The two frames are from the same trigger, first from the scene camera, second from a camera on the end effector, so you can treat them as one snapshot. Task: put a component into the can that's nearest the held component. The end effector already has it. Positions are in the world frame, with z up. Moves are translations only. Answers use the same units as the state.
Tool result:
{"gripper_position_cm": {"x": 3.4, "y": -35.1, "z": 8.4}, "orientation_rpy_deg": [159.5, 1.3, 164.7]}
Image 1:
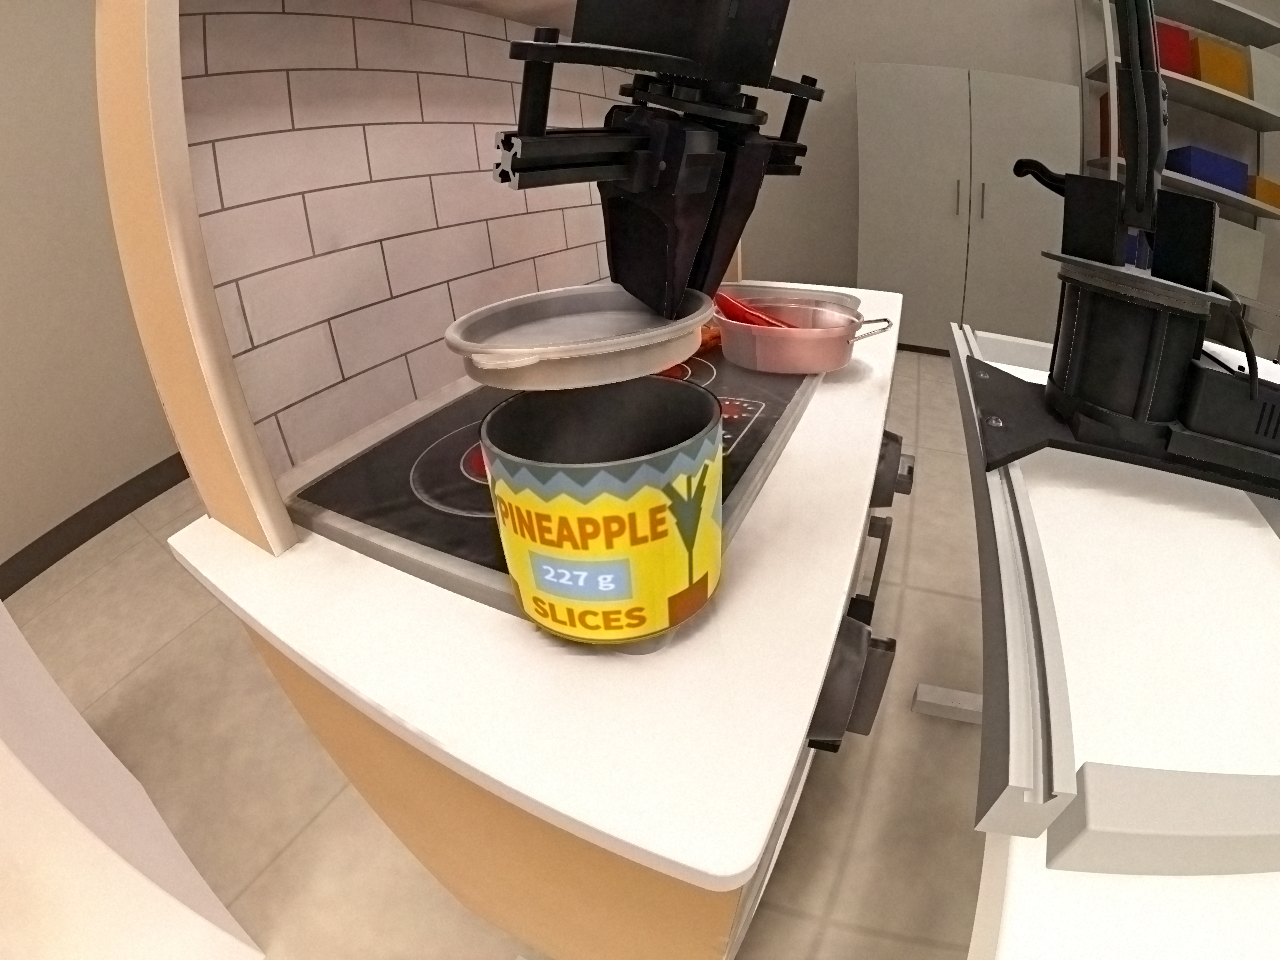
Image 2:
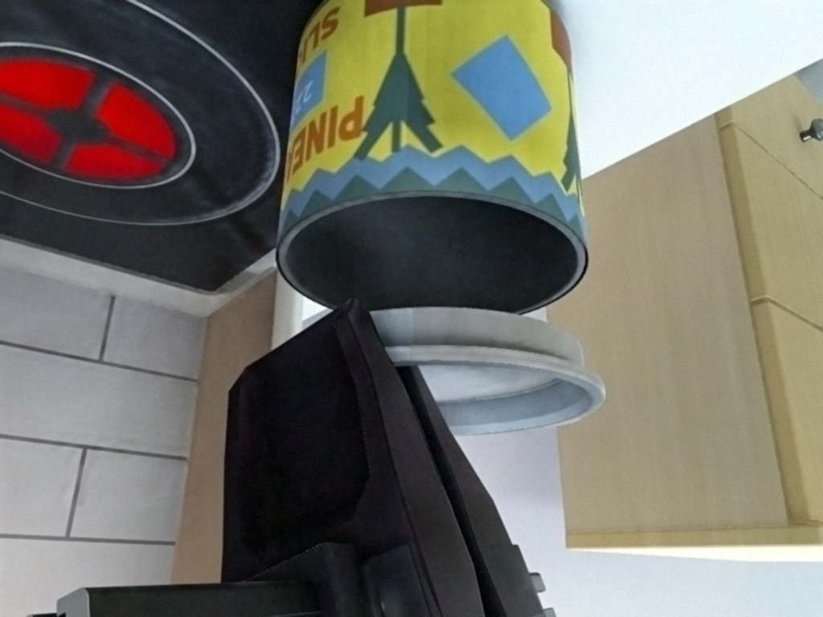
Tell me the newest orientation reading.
[159.5, 1.3, 164.7]
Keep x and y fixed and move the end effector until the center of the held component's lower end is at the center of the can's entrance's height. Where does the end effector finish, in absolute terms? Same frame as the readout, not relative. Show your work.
Now at {"x": 3.4, "y": -35.1, "z": 8.4}
Move by {"x": 0.0, "y": 0.0, "z": -1.8}
x: 3.4 + 0.0 = 3.4
y: -35.1 + 0.0 = -35.1
z: 8.4 - 1.8 = 6.6
Answer: {"x": 3.4, "y": -35.1, "z": 6.6}
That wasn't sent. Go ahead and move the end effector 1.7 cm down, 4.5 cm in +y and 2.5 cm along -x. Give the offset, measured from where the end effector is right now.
{"x": -2.5, "y": 4.5, "z": -1.7}
